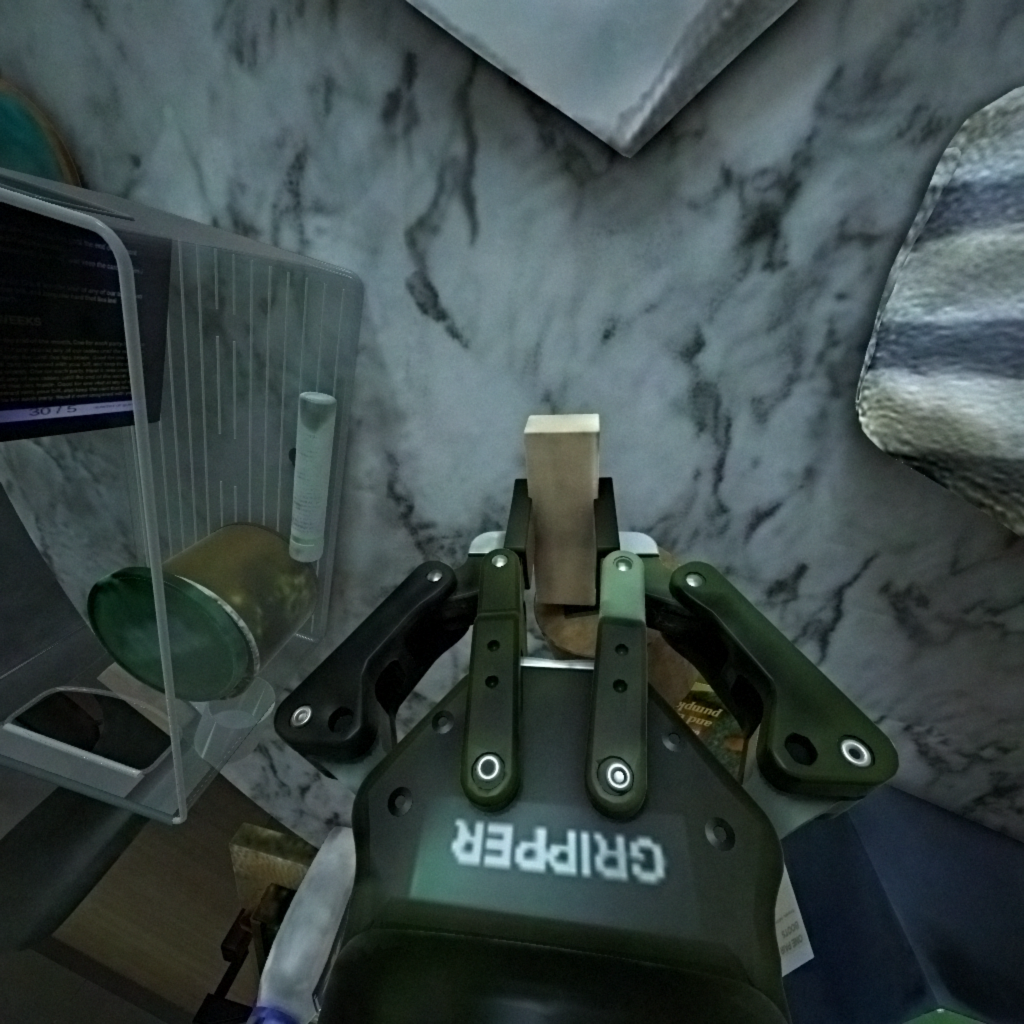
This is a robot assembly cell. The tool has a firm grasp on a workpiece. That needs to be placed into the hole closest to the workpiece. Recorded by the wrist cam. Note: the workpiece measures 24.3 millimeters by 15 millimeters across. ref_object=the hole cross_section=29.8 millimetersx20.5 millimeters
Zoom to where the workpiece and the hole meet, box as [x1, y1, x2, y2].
[420, 380, 740, 700]
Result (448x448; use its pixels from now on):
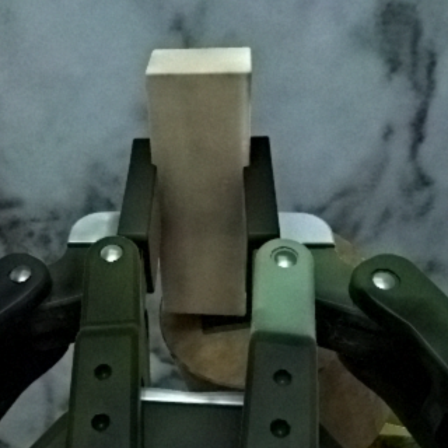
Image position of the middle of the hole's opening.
x=260, y=293
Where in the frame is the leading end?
x=205, y=297
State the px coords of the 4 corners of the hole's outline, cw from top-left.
x=212, y=277, x=305, y=261, x=314, y=312, x=213, y=326
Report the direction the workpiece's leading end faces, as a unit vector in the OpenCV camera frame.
[0.08, 0.84, 0.54]
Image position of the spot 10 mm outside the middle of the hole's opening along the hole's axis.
x=252, y=271
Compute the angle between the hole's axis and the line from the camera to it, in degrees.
43°
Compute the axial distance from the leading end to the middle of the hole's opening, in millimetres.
5.8 mm
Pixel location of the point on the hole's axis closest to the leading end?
x=256, y=280
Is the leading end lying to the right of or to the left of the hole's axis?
left
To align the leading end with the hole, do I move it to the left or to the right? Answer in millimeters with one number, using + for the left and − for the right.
-16.2
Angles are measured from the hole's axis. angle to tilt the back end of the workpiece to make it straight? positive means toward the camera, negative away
+2°
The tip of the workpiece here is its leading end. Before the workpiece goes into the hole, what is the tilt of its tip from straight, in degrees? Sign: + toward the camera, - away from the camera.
+2°
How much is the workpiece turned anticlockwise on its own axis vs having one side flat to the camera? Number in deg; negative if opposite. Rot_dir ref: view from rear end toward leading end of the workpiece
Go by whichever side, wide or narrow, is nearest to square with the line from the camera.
-4
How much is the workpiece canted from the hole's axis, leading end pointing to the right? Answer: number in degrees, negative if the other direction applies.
-15
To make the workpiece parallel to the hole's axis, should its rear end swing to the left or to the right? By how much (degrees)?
left, 15°
